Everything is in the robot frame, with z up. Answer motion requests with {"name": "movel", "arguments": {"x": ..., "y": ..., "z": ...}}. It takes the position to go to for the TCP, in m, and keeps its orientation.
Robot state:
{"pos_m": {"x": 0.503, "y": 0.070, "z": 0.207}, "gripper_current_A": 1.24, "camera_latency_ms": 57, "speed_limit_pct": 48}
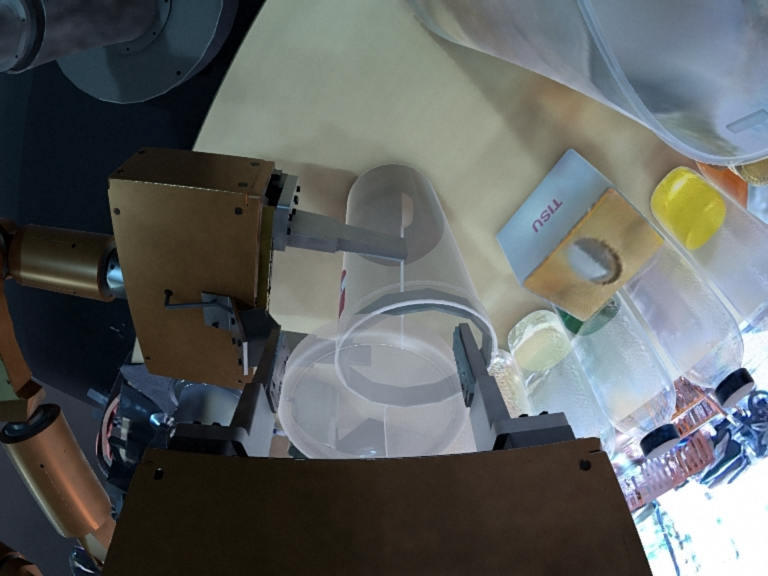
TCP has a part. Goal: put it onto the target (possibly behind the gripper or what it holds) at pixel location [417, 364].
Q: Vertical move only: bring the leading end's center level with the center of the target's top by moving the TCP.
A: {"name": "movel", "arguments": {"x": 0.503, "y": 0.070, "z": 0.186}}

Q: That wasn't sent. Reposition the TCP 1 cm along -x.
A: {"name": "movel", "arguments": {"x": 0.493, "y": 0.070, "z": 0.207}}
